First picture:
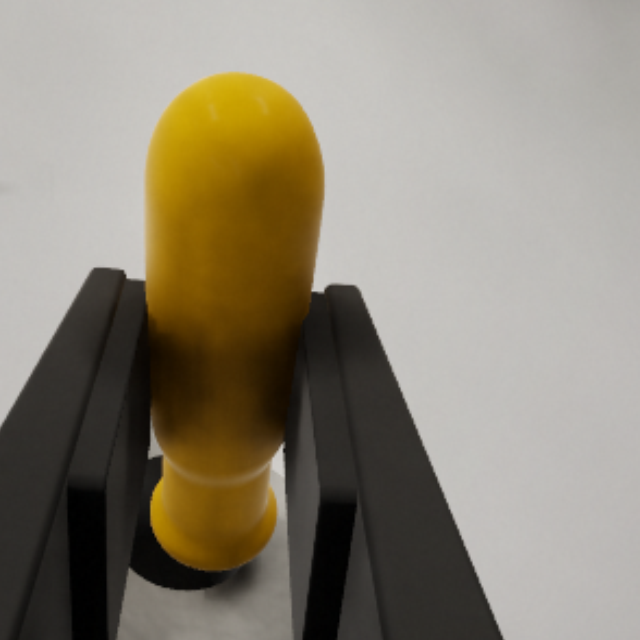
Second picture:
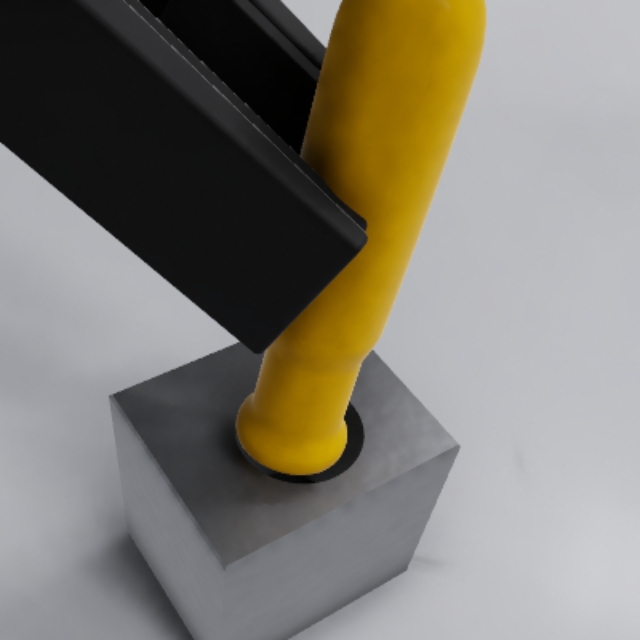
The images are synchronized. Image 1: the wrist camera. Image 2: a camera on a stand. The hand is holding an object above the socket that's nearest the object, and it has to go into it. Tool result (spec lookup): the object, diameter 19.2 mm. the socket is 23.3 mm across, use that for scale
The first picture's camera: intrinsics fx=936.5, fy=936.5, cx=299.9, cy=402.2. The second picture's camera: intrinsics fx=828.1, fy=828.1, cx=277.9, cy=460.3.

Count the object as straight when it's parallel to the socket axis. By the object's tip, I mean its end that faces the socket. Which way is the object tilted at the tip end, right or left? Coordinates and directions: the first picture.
Right
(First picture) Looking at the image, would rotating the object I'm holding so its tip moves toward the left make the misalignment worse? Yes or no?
No
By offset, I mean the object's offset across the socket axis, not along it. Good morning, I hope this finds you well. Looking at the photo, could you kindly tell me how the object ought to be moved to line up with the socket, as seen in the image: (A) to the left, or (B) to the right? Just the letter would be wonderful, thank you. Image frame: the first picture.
A
